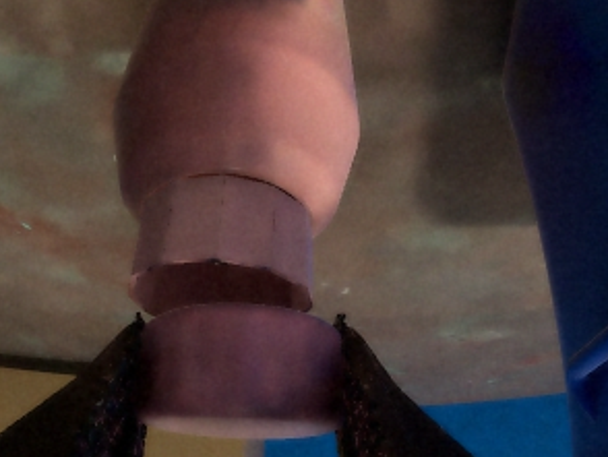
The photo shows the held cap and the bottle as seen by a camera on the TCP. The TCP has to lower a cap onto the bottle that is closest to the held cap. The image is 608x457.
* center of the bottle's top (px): [219, 301]

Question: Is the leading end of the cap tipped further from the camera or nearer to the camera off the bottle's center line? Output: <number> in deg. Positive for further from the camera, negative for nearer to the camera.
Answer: -2

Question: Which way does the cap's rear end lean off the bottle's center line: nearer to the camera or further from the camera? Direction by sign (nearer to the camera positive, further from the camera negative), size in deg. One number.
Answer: -2
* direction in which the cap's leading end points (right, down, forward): [0.01, -0.87, 0.49]
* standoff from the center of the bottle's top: 5.0 mm
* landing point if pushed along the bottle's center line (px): [243, 318]
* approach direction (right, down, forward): [0.02, -0.86, 0.51]
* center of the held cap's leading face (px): [242, 335]

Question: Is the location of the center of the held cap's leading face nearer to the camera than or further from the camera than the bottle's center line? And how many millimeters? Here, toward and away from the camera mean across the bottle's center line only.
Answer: 10.3 mm further
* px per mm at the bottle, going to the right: 3.9
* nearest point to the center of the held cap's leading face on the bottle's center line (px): [217, 320]
